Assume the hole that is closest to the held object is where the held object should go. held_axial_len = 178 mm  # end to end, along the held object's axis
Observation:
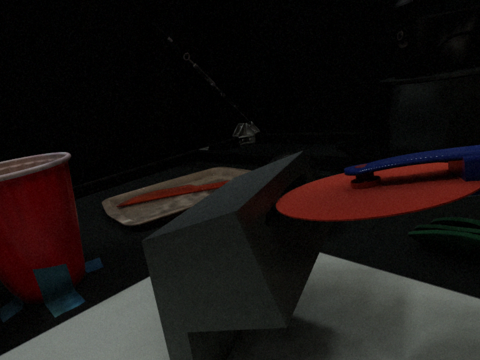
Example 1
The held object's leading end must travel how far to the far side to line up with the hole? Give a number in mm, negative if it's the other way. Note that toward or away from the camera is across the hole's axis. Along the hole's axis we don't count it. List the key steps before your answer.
Leading end at (276, 204), hole at (289, 195)
Gap along the axis ≈ 1.0 mm
Pushed straight in, it lands at (273, 205)
Its miss has a component of 17.8 px to the near side
Scale that way ≈ 0.95 px/mm
Offset = 17.8 / 0.95 = 18.7 mm
Answer: 18.7
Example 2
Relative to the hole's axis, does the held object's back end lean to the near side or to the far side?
far side
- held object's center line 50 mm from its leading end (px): (435, 177)
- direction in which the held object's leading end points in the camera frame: [-0.91, 0.16, 0.39]
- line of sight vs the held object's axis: 83 deg
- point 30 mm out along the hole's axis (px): (366, 171)
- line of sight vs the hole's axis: 70 deg
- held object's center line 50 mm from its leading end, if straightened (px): (438, 154)
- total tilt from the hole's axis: 17 deg
